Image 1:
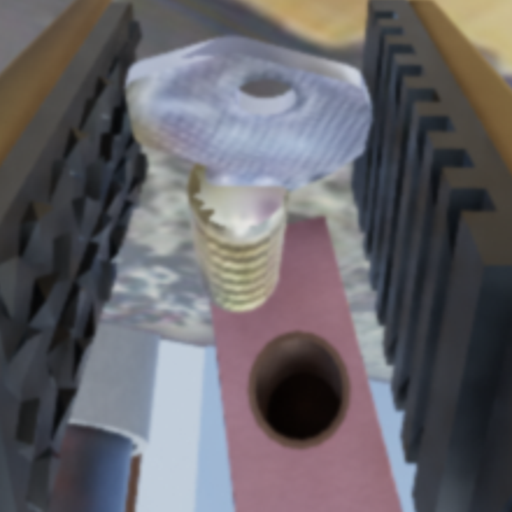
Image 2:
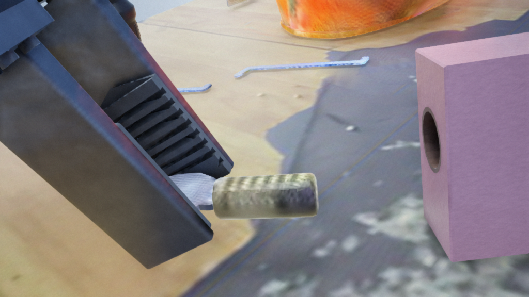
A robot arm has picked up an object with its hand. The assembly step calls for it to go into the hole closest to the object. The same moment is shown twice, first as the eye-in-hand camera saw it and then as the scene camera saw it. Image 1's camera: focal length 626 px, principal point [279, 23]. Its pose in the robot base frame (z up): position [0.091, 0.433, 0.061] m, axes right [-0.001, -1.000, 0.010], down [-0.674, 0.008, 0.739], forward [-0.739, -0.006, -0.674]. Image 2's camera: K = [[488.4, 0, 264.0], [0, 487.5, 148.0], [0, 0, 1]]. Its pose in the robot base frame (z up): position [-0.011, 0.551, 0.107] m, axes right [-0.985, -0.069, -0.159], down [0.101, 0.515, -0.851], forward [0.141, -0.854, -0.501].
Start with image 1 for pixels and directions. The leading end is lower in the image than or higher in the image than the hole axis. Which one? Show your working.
Leading end at [238, 272], hole at [298, 386]
Gap along the axis ≈ 33.6 mm
Pushed straight in, it lands at [259, 338]
Its miss has a component of 48.9 px toward the top of the picture
Scale that way ≈ 5.94 px/mm
Offset = 48.9 / 5.94 = 8.2 mm
Final answer: higher
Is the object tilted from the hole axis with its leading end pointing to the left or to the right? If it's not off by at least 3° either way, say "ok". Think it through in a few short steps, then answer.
Leading end at [238, 272]
50 mm back along its center line: [239, 72]
If it were straight, that would be at [174, 66]
The difference has a component of 65.2 px to the right
At about 10.81 px/mm, that's 65.2 / 10.81 = 6.0 mm
Its tail end leans asin(6.0 / 50) = 7° that way, so its leading end points to the left
Final answer: left
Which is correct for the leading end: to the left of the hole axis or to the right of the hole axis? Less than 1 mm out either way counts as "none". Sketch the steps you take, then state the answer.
Leading end at [238, 272], hole at [298, 386]
Gap along the axis ≈ 33.6 mm
Pushed straight in, it lands at [259, 338]
Its miss has a component of 39.7 px to the left
Scale that way ≈ 5.36 px/mm
Offset = 39.7 / 5.36 = 7.4 mm
Final answer: left
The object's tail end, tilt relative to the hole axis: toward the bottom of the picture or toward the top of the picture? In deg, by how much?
1° down
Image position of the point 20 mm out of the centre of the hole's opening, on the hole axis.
[292, 356]
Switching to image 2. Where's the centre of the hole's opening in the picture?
[430, 140]
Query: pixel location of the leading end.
[317, 194]
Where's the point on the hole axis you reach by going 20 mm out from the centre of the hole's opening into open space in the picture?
[359, 149]
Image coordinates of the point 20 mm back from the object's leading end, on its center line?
[247, 197]
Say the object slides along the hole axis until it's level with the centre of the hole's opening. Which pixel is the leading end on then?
[438, 178]
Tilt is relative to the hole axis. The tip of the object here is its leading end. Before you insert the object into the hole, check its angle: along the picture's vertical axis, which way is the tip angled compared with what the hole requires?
Down
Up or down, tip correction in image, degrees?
Up 5°
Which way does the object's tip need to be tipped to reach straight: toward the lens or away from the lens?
Away from the lens, by 5°.
